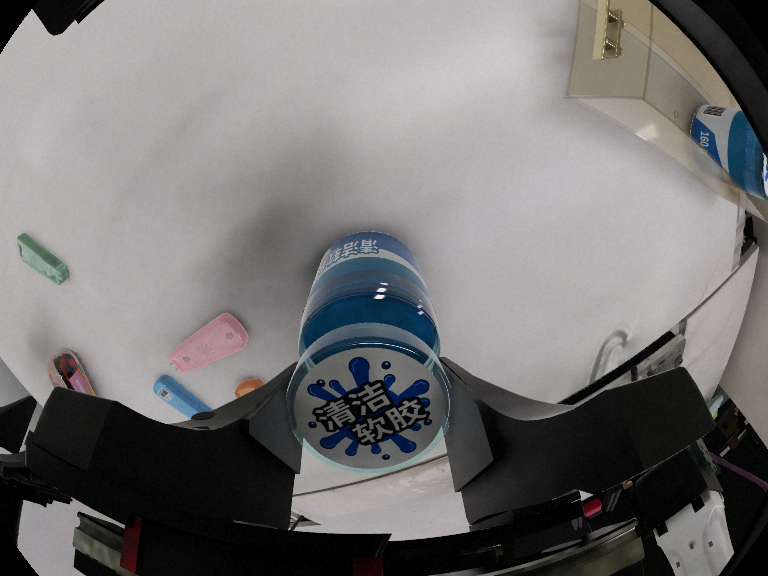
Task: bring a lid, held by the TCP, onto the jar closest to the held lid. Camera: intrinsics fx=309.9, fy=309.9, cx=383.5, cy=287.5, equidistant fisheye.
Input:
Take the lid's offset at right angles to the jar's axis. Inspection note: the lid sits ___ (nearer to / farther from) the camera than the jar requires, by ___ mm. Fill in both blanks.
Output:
Farther from, 9.8 mm
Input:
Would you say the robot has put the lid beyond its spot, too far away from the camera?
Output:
Yes
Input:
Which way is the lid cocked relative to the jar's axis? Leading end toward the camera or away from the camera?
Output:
Away
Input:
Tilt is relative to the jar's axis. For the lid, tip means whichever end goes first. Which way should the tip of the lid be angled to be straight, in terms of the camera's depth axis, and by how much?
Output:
Toward the camera, 17°
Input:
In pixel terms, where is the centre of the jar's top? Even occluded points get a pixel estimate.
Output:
x=369, y=356
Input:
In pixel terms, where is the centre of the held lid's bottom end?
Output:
x=369, y=395
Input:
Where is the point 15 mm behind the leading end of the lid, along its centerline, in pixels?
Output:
x=369, y=415
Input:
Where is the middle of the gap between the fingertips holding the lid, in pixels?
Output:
x=368, y=357
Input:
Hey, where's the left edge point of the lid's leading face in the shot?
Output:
x=293, y=393
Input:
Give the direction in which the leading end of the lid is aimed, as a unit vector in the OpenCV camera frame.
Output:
[-0.05, -0.21, 0.98]
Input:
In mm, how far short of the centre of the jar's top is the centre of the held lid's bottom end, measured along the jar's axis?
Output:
13.9 mm
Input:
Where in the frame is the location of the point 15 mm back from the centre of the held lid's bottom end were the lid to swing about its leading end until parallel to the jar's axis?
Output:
x=369, y=423
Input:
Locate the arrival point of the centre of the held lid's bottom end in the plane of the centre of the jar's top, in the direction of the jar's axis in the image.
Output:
x=368, y=372
